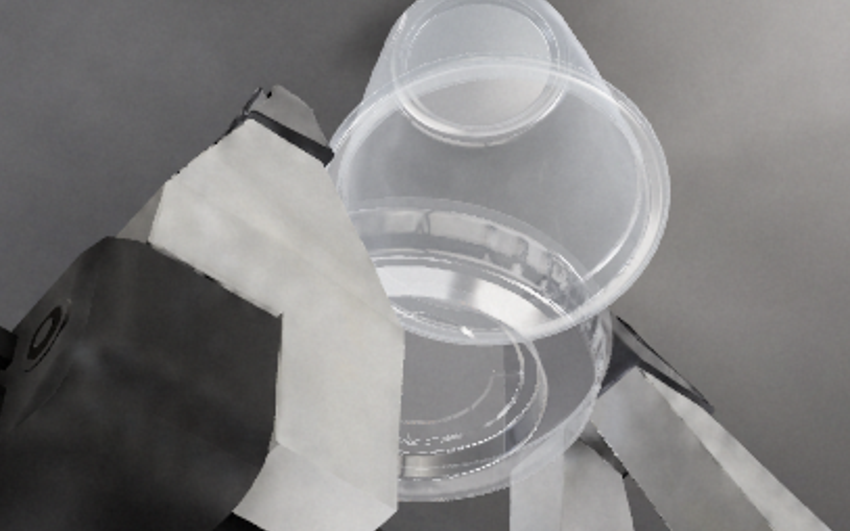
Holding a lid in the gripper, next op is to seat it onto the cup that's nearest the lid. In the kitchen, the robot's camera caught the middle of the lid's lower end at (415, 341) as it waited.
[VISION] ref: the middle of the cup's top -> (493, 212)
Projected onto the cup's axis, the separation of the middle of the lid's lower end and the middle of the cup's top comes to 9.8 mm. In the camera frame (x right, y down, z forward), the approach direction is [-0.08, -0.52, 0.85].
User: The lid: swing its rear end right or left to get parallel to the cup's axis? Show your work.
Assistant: Leading end at (415, 341)
10 mm back along its center line: (409, 406)
If it were straight, that would be at (416, 399)
The difference has a component of 7.4 px left
At about 8.77 px/mm, that's 7.4 / 8.77 = 0.8 mm
Its rear end leans asin(0.8 / 10) = 5° that way, so its leading end points right
Final answer: right

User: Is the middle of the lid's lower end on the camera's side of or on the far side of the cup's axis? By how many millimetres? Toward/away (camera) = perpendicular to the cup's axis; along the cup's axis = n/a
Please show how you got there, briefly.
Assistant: Leading end at (415, 341), cup at (493, 212)
Gap along the axis ≈ 9.8 mm
Pushed straight on, it lands at (413, 289)
Its miss has a component of 71.9 px away from the camera
Scale that way ≈ 6.46 px/mm
Offset = 71.9 / 6.46 = 11.1 mm
Final answer: 11.1 mm to the far side

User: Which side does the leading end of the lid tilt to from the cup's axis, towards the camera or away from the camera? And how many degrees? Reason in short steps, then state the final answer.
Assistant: If it were straight, the lid would be seen about 41° from end-on
It's seen about 48° from end-on
Its rear end leans 48 - 41 = 7° away from the camera, so its leading end points towards the camera
Final answer: 7° towards

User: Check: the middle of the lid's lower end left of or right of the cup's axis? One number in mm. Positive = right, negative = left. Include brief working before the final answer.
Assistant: Leading end at (415, 341), cup at (493, 212)
Gap along the axis ≈ 9.8 mm
Pushed straight on, it lands at (413, 289)
Its miss has a component of 84.4 px left
Scale that way ≈ 8.12 px/mm
Offset = 84.4 / 8.12 = 10.4 mm
Final answer: -10.4
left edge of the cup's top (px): (312, 223)
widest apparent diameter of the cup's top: 357 px
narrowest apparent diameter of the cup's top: 286 px
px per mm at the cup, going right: 8.2
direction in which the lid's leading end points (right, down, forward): [0.00, -0.61, 0.79]
